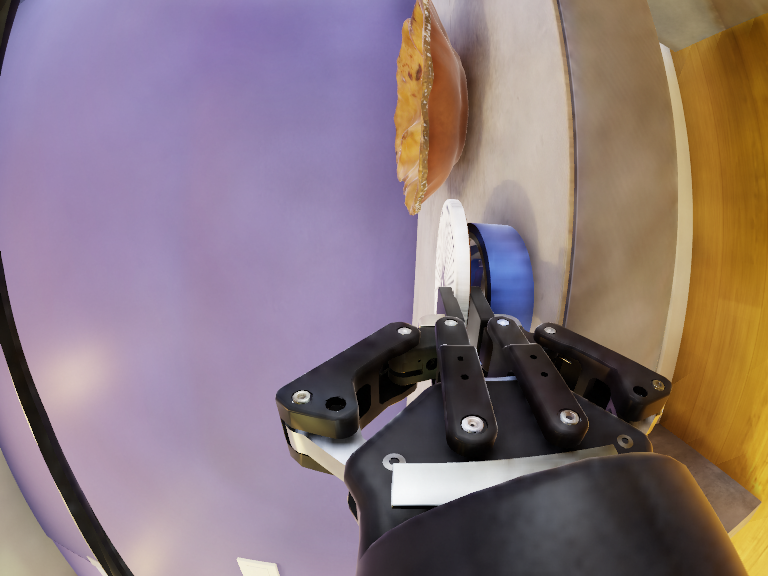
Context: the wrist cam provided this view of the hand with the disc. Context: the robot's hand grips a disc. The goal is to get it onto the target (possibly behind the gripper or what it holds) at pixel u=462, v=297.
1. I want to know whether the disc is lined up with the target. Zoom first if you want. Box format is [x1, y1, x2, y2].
[310, 150, 590, 430]
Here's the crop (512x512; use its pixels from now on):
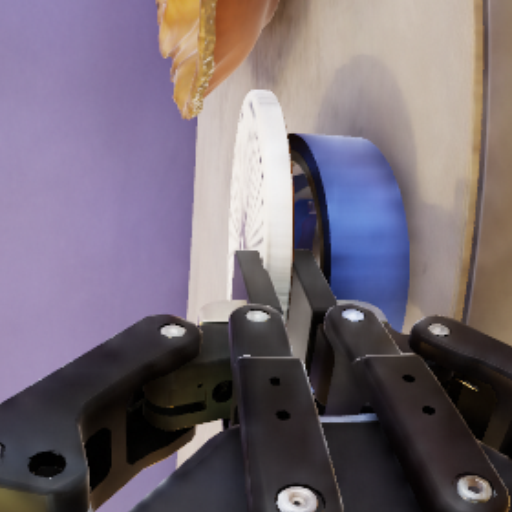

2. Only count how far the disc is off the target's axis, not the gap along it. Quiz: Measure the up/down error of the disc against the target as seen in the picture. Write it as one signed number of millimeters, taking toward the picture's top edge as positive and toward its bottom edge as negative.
+8 mm

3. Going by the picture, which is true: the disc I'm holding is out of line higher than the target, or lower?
higher

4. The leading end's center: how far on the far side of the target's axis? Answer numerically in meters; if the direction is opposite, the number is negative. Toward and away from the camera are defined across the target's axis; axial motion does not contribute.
-0.004

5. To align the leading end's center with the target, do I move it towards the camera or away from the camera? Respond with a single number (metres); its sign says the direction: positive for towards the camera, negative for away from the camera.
-0.004

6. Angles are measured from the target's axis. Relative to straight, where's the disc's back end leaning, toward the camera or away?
It's leaning away from the camera.

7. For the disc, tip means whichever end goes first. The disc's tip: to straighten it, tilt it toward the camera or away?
Away, by 7°.

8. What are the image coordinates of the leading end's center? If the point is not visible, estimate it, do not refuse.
(265, 245)

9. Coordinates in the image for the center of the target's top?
(279, 269)

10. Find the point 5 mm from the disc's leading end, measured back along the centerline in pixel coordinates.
(250, 245)

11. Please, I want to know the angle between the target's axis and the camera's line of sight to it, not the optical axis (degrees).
73

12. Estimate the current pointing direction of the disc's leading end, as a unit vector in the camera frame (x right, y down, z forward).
[1.00, 0.03, -0.06]

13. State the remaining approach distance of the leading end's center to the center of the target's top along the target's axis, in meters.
0.007 m

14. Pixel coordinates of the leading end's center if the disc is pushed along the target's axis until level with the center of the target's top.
(283, 246)
